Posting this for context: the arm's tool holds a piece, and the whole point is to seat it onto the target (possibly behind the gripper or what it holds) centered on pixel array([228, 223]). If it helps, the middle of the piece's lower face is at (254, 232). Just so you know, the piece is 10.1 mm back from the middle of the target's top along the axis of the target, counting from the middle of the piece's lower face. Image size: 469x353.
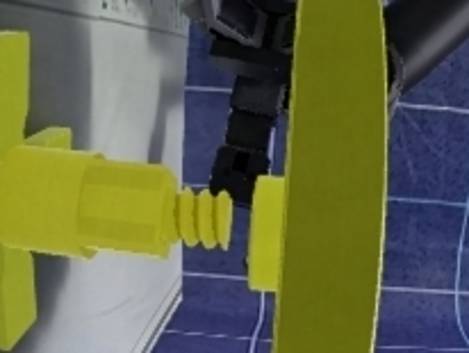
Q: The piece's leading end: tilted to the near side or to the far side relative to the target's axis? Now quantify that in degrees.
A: Far side, 1°
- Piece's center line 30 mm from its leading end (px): (337, 238)
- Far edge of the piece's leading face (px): (258, 232)
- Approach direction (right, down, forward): [-0.99, -0.09, 0.09]
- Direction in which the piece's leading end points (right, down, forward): [-0.99, -0.06, 0.11]
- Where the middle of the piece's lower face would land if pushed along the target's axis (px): (226, 229)
